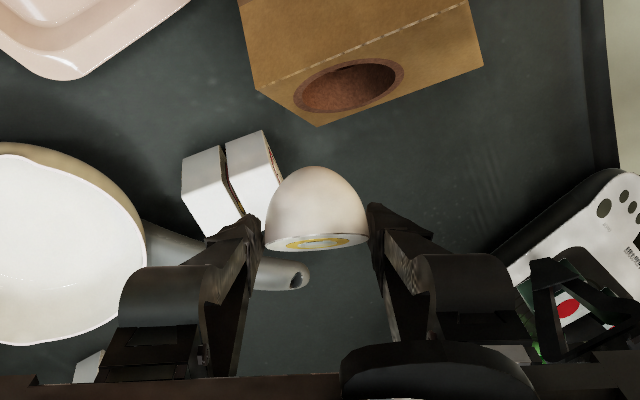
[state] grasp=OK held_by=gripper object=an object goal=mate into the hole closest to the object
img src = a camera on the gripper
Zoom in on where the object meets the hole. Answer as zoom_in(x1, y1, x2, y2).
zoom_in(130, 0, 440, 310)
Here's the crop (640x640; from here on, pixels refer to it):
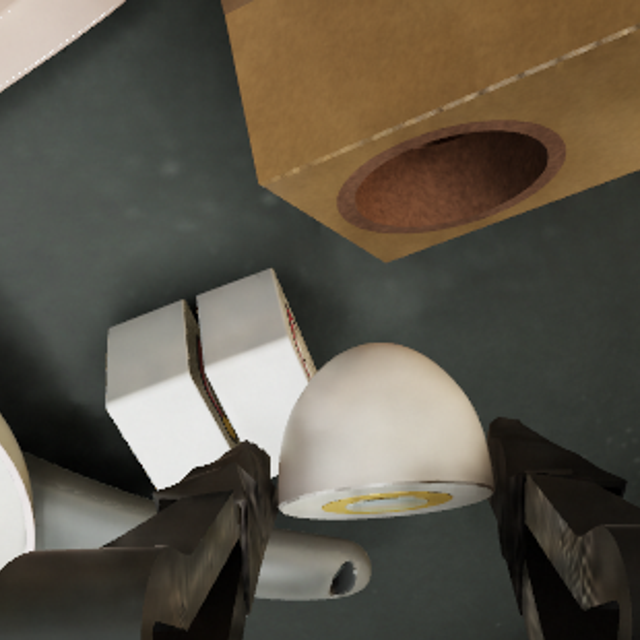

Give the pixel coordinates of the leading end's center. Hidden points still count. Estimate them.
[374, 346]

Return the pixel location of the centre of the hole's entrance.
[451, 182]

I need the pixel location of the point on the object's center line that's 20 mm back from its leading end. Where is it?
[382, 450]

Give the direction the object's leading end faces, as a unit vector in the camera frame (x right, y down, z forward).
[-0.08, -0.97, 0.23]

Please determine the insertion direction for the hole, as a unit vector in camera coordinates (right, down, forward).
[-0.21, -0.95, 0.21]

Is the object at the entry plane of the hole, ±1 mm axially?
no

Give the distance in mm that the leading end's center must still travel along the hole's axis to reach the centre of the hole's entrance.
29.4 mm

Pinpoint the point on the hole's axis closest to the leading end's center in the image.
[485, 323]

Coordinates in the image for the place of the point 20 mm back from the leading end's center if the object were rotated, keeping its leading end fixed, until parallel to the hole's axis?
[396, 448]

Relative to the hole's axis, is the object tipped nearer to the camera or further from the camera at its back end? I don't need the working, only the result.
nearer

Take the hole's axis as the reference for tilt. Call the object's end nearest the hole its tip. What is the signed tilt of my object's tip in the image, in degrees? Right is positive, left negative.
7°

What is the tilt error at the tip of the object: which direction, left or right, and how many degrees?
Right, 7°

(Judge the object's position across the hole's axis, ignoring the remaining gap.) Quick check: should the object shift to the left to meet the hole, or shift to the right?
It should shift to the right.

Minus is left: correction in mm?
21.4 mm
